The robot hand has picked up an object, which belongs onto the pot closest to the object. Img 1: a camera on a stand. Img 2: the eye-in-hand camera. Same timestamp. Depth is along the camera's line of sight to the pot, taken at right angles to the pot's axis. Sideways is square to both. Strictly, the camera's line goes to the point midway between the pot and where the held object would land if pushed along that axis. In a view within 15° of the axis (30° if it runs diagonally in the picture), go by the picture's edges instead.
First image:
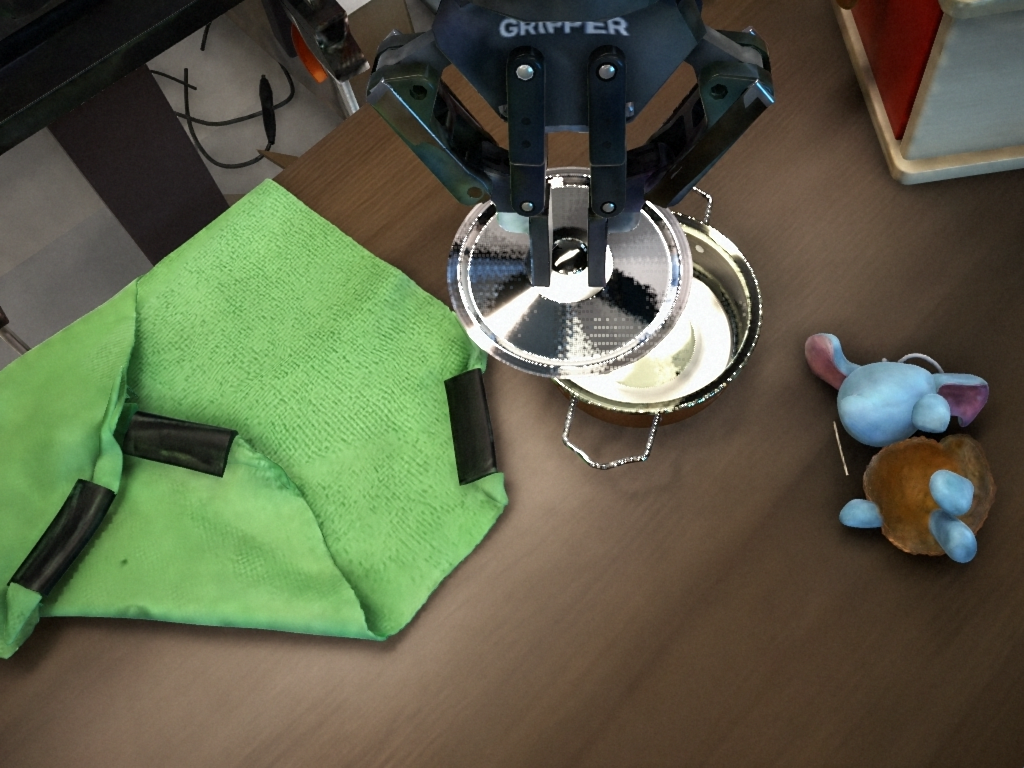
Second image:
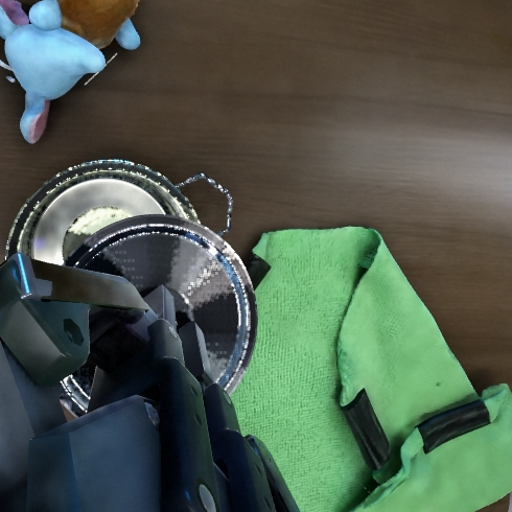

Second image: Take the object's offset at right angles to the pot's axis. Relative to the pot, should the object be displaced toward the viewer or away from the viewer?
Toward the viewer

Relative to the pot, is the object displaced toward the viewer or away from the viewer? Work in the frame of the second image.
Away from the viewer

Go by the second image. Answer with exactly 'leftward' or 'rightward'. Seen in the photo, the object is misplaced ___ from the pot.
rightward

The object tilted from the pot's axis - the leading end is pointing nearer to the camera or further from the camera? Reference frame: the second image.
further
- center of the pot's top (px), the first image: (641, 305)
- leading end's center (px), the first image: (569, 270)
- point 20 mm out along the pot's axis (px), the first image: (642, 280)
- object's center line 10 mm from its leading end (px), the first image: (568, 257)
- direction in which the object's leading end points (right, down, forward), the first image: [0.06, 0.41, 0.91]
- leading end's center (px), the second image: (153, 324)
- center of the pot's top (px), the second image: (110, 260)
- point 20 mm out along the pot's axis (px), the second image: (115, 269)
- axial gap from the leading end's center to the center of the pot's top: 25.0 mm
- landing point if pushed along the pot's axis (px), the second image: (143, 305)
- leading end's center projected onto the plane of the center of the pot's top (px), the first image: (572, 301)
